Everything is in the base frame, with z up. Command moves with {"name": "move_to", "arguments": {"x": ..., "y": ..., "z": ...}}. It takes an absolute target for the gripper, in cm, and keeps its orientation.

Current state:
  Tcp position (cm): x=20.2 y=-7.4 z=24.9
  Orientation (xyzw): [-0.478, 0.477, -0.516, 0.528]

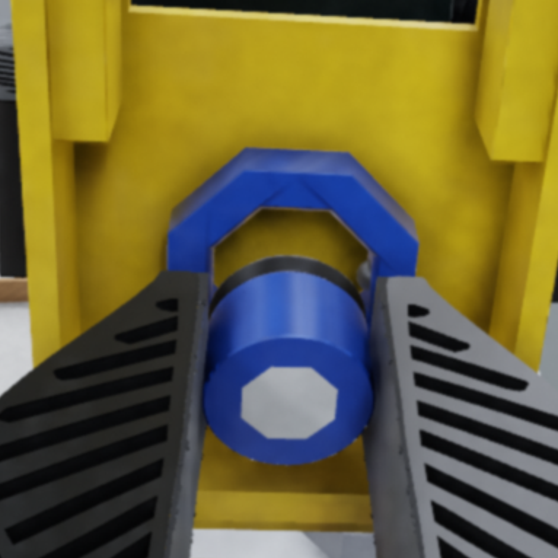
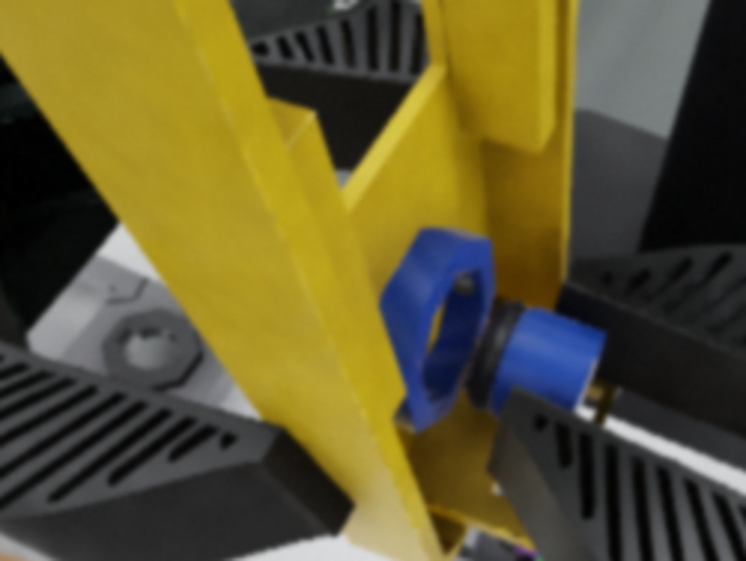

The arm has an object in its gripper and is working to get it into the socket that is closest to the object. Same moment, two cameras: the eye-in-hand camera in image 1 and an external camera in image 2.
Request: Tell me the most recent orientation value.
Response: [-0.478, 0.477, -0.516, 0.528]
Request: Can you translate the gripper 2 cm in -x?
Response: {"name": "move_to", "arguments": {"x": 18.2, "y": -7.4, "z": 24.9}}
